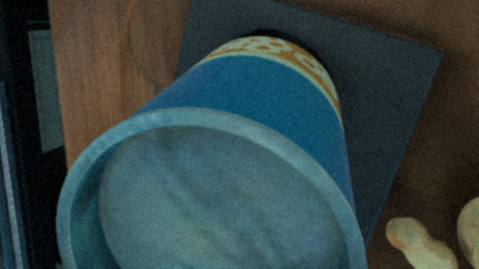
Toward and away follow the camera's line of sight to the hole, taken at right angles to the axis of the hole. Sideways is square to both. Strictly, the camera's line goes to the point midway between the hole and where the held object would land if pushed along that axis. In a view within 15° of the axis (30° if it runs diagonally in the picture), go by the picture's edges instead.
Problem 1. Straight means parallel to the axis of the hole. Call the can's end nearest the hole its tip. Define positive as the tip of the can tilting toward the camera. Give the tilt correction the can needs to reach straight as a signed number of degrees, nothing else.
9
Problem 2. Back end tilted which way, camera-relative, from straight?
Toward the camera.
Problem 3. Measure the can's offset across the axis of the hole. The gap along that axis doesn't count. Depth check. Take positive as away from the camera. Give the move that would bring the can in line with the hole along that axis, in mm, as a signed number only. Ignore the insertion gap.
+1
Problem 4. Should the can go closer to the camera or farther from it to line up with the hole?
Farther
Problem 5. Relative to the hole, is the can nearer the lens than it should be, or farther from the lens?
Nearer
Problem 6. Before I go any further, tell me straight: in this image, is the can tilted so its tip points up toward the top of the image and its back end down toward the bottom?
Yes
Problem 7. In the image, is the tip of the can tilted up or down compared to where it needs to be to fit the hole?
up
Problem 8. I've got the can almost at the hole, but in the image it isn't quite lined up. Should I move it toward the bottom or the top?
top
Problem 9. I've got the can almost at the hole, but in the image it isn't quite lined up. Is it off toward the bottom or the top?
bottom
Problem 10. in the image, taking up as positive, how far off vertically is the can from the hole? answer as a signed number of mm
-2 mm
